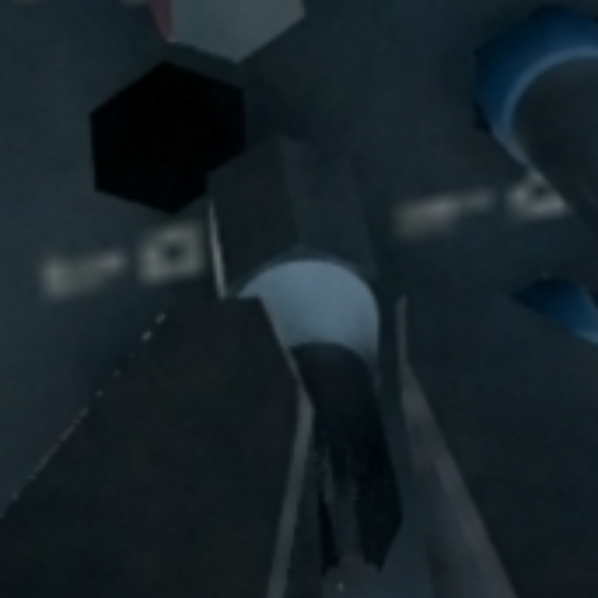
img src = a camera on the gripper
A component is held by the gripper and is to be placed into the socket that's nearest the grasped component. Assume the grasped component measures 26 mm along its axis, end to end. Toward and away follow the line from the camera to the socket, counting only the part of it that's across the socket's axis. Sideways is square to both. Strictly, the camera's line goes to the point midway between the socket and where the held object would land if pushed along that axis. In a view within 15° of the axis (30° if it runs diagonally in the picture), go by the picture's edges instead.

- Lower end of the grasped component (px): (279, 195)
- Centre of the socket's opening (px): (169, 138)
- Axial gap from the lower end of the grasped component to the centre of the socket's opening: 2.7 mm
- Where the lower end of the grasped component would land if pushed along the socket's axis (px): (263, 164)
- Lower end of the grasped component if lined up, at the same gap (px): (183, 170)

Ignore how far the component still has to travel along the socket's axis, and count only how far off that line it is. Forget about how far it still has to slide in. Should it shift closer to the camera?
Yes

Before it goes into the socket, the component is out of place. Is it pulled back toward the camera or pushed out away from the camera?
Pushed out

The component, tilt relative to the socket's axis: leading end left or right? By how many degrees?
Right, 8 deg

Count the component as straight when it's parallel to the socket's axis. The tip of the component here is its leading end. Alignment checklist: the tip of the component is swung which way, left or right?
right

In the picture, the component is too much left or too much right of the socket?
Too much right

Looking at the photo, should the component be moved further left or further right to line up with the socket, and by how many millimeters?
Further left, 3.4 mm
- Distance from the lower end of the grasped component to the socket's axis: 4.8 mm
